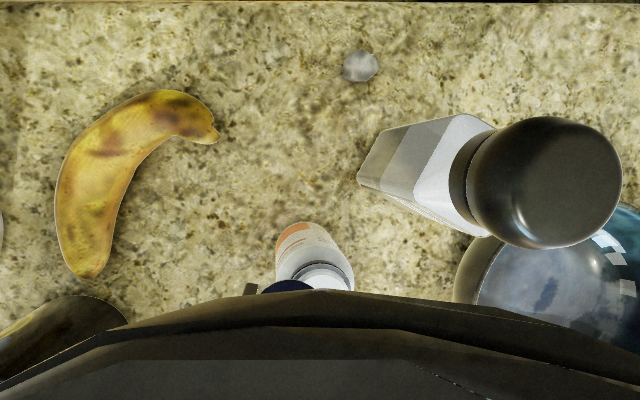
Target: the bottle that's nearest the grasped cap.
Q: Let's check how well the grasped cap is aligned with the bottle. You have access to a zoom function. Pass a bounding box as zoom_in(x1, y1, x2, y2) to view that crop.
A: zoom_in(180, 180, 400, 400)
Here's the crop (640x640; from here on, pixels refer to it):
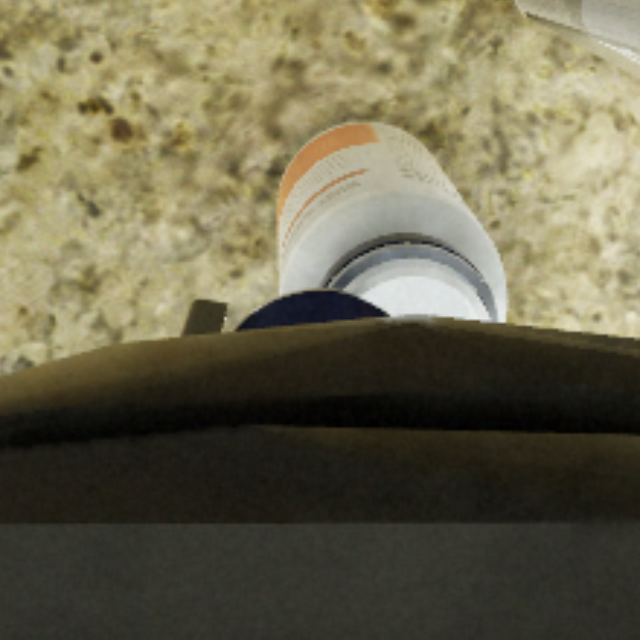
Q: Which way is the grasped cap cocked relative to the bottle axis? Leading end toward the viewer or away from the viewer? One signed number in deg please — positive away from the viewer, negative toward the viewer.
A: 16
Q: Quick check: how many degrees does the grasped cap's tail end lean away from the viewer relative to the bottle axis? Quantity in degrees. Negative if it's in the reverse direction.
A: -16
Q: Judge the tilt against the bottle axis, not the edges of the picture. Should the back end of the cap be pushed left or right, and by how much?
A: Left, 4°
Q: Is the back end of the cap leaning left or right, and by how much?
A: Right, 4°
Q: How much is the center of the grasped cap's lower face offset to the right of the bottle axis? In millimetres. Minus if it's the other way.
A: -18.7
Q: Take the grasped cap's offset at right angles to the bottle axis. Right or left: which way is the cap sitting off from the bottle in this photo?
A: left
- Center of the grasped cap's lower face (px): (316, 401)
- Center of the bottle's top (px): (410, 348)
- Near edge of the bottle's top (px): (393, 267)
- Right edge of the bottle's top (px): (492, 327)
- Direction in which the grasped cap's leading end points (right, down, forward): [-0.15, 0.16, 0.98]
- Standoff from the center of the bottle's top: 16.4 mm
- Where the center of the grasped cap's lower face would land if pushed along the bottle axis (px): (312, 359)
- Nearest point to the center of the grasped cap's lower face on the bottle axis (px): (423, 388)
